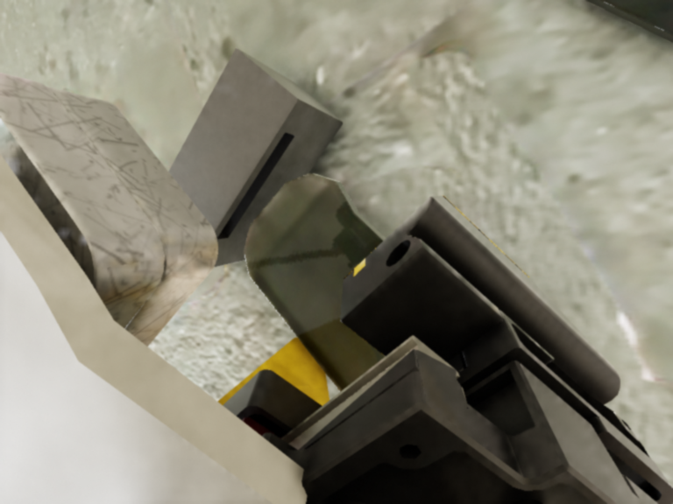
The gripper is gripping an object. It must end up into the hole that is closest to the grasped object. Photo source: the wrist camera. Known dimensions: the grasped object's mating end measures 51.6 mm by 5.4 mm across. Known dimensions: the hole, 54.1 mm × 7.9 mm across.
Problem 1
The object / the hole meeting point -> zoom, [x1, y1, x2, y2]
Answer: [140, 60, 400, 320]
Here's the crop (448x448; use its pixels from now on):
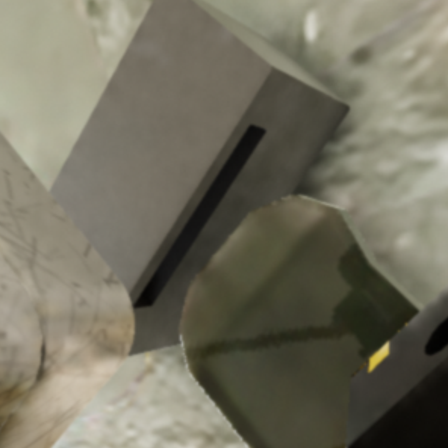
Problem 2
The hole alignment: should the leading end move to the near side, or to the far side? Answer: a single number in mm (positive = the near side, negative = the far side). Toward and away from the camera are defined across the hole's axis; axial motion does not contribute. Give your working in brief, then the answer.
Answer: Leading end at (222, 249), hole at (197, 222)
Gap along the axis ≈ 7.1 mm
Pushed straight in, it lands at (202, 231)
Its miss has a component of 9.9 px to the far side
Scale that way ≈ 1.9 px/mm
Offset = 9.9 / 1.9 = 5.2 mm
Answer: 5.2
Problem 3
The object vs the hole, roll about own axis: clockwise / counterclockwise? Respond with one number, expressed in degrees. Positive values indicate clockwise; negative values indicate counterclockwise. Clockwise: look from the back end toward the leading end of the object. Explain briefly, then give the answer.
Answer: Across its leading end, its midline runs from (188, 291) to (258, 204)
Matched to the hole, that would run from (187, 291) to (258, 204)
So it's rolled about 1° counterclockwise
Answer: -1
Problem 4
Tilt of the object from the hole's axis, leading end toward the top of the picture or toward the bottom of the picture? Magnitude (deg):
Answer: Up, 5°
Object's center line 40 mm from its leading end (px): (328, 371)
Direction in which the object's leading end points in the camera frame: [-0.65, -0.73, 0.20]
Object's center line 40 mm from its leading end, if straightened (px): (340, 359)
